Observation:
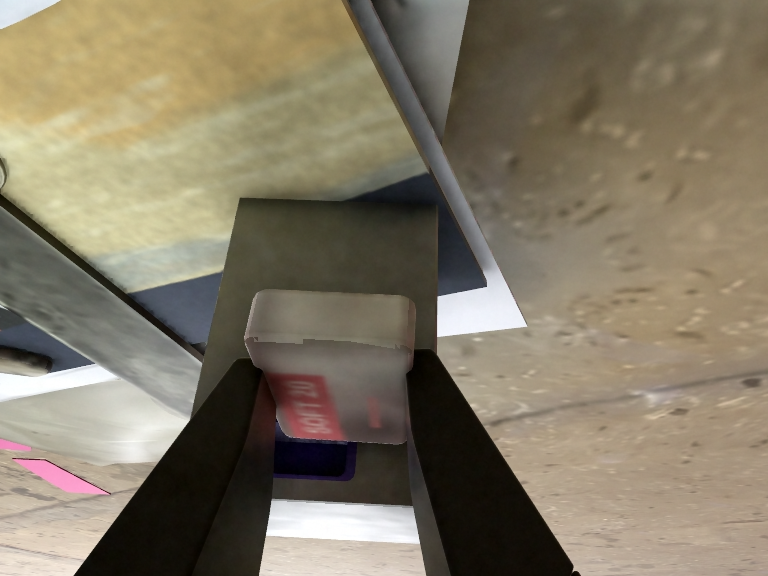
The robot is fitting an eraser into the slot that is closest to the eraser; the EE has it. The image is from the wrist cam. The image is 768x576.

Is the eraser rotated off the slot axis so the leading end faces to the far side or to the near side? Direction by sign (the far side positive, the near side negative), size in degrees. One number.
-2.8
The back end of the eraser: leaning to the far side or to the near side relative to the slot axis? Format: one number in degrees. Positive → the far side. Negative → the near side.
2.8
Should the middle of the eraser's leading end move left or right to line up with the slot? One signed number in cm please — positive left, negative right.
1.13
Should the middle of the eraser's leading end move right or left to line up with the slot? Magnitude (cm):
Left, 1.13 cm
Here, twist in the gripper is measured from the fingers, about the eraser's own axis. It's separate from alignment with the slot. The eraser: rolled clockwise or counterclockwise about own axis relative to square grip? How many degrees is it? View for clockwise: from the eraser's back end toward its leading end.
Clockwise, 6.5°
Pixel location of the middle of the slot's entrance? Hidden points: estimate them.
[284, 447]
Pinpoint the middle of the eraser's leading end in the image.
[348, 419]
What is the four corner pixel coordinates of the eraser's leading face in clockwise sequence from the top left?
[291, 393], [410, 400], [408, 447], [283, 439]
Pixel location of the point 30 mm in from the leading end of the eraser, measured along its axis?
[331, 322]
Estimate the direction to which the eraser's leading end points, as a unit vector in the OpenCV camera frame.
[0.02, 0.57, 0.82]
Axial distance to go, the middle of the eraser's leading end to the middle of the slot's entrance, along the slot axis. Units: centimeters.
0.69 cm
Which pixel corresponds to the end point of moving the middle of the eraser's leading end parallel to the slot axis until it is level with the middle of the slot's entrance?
[350, 434]
